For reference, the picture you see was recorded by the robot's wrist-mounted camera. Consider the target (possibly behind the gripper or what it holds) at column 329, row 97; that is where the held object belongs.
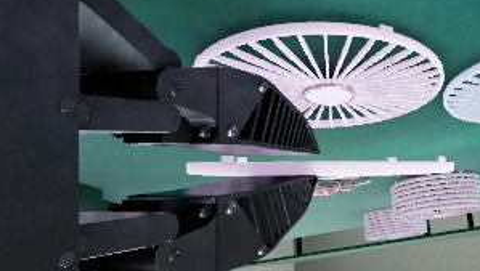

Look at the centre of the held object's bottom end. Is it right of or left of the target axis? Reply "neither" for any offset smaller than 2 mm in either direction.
neither
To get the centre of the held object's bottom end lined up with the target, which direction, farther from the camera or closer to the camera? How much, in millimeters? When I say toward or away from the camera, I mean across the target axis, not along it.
Hard to tell from this view: probably between 5.0 mm closer and 6.0 mm farther. I'd look again from closer, or from another side.
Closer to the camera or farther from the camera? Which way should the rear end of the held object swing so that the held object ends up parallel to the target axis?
closer
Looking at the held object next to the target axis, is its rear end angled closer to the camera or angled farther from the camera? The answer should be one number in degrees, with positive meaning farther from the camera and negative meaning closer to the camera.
14
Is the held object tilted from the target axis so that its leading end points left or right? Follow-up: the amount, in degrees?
4 degrees right
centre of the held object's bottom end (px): (331, 156)
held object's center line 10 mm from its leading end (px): (331, 174)
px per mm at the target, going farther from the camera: 0.6
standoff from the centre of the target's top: 37.9 mm
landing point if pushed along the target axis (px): (327, 95)
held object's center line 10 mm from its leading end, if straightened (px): (332, 173)
